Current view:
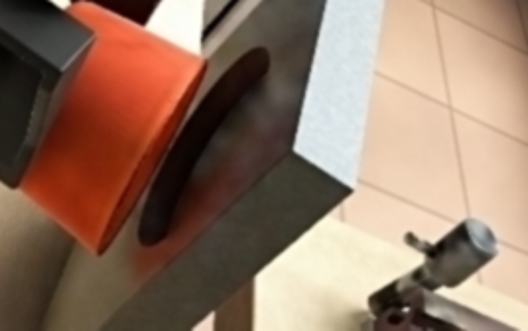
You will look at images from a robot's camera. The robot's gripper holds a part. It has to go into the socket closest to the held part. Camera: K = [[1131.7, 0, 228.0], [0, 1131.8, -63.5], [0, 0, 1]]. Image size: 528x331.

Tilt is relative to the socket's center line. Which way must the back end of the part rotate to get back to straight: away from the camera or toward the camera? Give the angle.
Toward the camera, 16°

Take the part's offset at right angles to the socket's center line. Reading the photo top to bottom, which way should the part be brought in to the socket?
Toward the top

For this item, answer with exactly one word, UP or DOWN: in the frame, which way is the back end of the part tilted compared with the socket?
DOWN

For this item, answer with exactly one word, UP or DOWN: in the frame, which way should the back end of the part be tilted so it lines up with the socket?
UP

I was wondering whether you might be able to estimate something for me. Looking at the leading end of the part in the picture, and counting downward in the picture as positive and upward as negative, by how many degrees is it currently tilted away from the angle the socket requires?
-3°
